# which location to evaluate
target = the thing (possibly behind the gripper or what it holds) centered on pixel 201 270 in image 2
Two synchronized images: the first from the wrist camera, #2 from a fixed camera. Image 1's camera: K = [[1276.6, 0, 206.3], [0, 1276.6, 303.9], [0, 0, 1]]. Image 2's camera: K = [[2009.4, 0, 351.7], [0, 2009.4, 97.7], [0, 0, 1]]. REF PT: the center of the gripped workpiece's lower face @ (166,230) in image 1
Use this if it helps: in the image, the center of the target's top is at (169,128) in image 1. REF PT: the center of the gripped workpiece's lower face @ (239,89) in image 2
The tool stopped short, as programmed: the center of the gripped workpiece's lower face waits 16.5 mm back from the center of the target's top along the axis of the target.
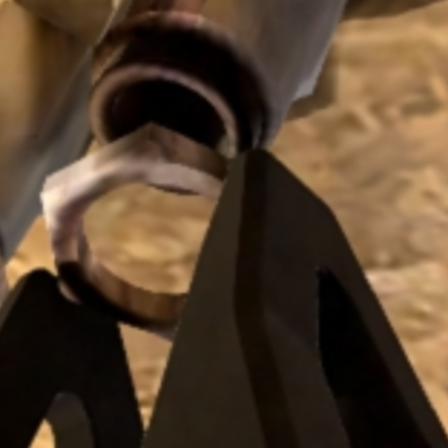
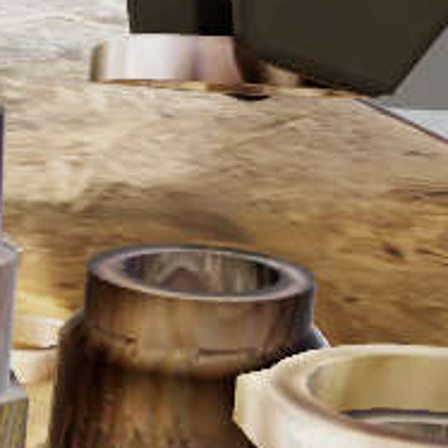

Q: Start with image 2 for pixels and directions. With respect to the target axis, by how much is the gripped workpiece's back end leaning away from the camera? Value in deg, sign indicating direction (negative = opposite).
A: 11
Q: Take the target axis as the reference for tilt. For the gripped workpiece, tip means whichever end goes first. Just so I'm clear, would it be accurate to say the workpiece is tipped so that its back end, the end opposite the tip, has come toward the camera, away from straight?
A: No
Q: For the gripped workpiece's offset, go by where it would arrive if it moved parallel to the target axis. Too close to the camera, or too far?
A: Too far.
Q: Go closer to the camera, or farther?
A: Closer.
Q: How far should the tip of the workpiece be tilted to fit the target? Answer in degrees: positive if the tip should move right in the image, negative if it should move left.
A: -2°
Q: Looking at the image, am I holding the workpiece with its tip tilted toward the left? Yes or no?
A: No
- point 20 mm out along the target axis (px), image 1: (116,239)
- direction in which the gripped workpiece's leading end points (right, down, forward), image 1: [0.11, -0.67, 0.74]
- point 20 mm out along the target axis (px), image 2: (219,56)
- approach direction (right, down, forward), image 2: [-0.09, 0.98, 0.15]
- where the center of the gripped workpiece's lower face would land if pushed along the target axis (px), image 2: (224,261)
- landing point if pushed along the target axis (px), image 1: (206,139)
